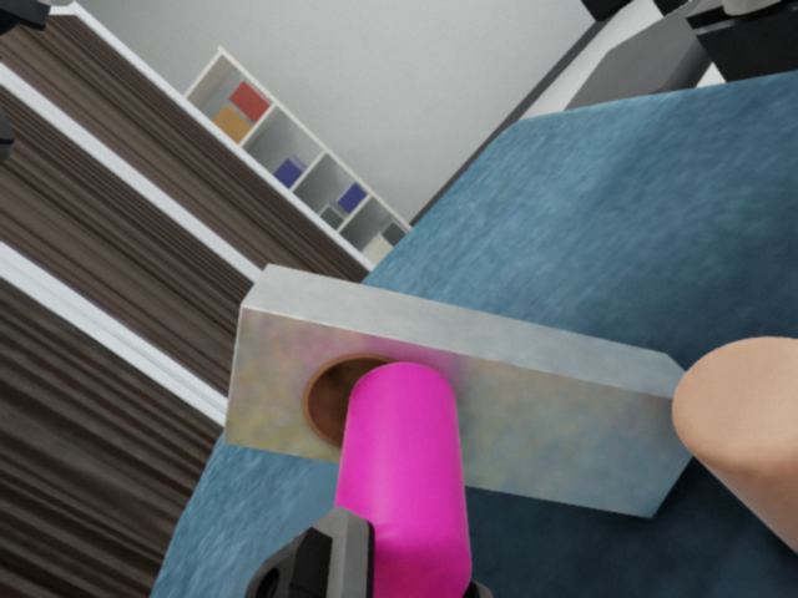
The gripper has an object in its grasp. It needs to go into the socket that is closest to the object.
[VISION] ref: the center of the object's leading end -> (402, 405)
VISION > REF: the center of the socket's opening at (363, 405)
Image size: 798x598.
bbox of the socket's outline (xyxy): [308, 358, 418, 447]
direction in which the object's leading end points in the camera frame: [-0.01, -0.47, 0.88]
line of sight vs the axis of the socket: 37°
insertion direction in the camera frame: [-0.03, -0.41, 0.91]
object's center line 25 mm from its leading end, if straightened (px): (405, 467)

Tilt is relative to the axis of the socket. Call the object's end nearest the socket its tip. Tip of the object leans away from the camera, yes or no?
No

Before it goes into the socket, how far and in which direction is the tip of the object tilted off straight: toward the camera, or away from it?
4° toward the camera

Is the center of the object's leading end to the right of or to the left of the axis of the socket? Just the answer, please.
right

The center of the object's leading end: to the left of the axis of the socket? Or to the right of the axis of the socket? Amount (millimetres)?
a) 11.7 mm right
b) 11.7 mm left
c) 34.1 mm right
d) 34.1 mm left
a

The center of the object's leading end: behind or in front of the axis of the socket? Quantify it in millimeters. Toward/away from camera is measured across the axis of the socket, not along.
1.3 mm in front

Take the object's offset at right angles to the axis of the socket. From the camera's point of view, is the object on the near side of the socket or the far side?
The near side.

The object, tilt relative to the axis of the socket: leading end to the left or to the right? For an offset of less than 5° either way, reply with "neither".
neither
